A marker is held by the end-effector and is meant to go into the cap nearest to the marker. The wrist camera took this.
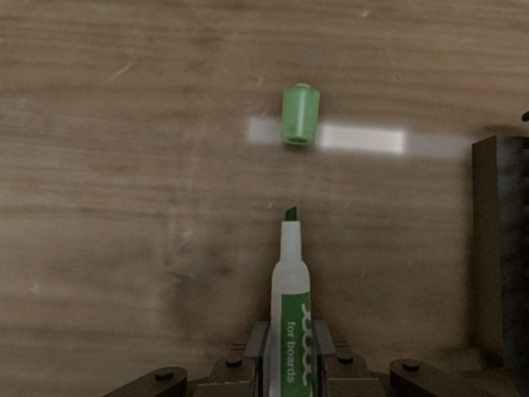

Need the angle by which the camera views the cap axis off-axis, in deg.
77°
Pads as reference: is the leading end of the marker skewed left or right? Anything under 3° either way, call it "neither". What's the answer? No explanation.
neither
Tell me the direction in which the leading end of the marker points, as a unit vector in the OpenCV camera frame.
[-0.01, -0.99, 0.16]
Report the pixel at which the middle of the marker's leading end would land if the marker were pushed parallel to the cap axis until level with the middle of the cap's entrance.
[298, 140]
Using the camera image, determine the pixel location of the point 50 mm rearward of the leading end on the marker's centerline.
[292, 327]
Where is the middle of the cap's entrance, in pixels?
[297, 140]
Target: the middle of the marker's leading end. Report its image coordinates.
[292, 206]
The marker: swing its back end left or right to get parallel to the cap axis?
Left
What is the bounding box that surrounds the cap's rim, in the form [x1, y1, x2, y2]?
[287, 138, 307, 143]
